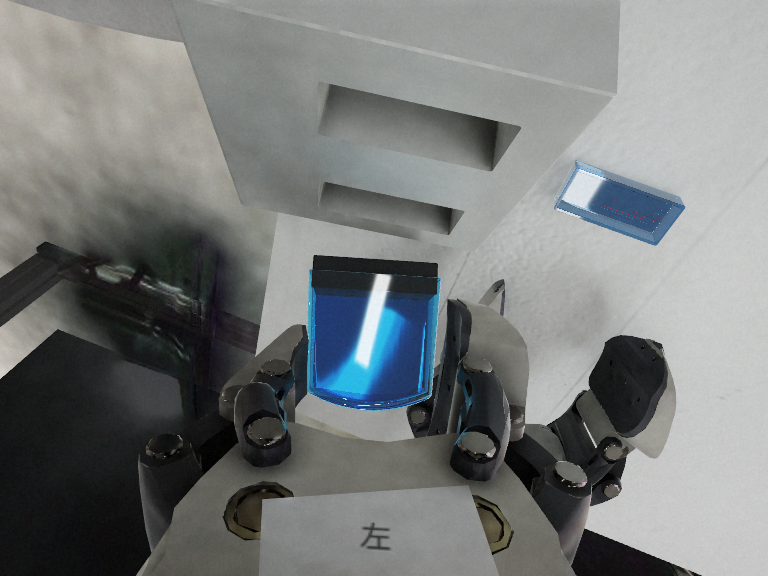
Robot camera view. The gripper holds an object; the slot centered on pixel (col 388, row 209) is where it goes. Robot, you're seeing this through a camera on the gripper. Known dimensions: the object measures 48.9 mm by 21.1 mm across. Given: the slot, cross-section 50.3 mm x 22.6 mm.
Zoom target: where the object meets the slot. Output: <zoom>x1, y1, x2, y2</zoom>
<zoom>200, 70, 580, 450</zoom>
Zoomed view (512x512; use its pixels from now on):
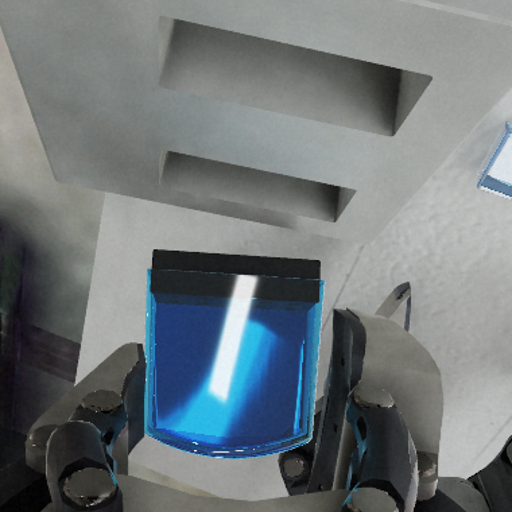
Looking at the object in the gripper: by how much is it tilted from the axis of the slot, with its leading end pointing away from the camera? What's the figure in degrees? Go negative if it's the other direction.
-5
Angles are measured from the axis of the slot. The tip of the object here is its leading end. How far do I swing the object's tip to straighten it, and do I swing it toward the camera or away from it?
5°, away from the camera
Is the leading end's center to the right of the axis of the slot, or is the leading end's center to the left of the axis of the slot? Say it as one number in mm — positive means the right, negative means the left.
-1
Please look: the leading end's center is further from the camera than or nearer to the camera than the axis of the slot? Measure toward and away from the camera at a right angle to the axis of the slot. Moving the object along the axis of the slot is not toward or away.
further
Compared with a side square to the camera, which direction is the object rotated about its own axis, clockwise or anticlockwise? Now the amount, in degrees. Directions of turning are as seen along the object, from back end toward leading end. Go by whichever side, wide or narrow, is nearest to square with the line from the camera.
clockwise, 3°
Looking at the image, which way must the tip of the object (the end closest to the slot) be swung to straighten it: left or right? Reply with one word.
right
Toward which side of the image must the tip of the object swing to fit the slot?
Right
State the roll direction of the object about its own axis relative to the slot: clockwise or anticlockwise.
anticlockwise
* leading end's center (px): (235, 260)
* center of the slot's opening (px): (253, 188)
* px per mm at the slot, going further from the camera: 1.6
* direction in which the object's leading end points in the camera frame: [0.05, -0.98, 0.19]
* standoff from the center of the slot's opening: 13 mm
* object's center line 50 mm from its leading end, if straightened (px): (204, 433)
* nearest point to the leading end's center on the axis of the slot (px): (245, 234)
